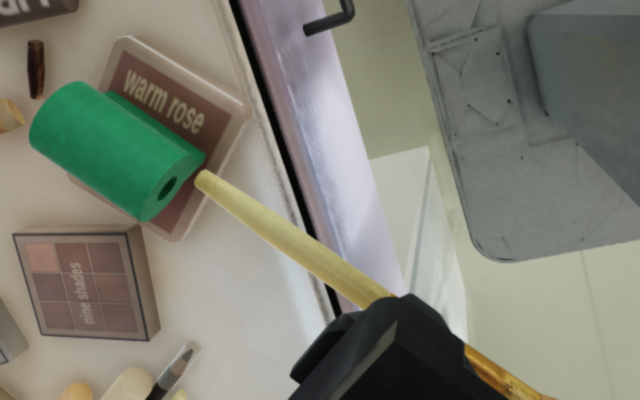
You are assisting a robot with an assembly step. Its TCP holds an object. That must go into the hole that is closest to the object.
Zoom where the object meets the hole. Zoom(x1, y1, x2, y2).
zoom(120, 110, 270, 260)
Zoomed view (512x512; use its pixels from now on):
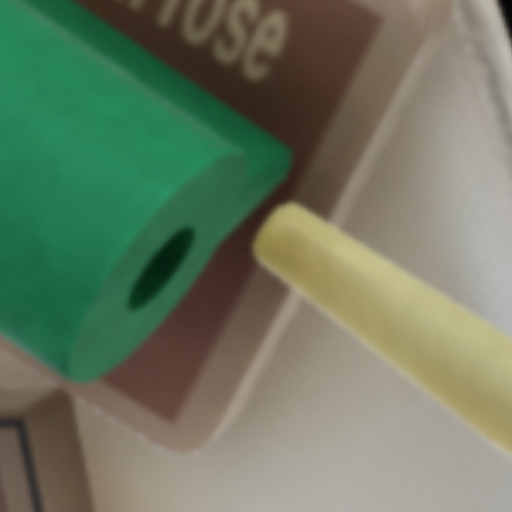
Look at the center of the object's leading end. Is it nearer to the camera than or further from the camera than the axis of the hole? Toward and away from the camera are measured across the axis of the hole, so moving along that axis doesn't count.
further
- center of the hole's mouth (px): [161, 268]
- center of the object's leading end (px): [268, 225]
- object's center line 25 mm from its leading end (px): [465, 359]
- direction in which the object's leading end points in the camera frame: [-0.83, -0.56, 0.00]
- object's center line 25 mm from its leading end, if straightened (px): [464, 360]
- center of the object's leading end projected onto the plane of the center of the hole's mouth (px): [226, 197]
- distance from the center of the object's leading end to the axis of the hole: 10.5 mm
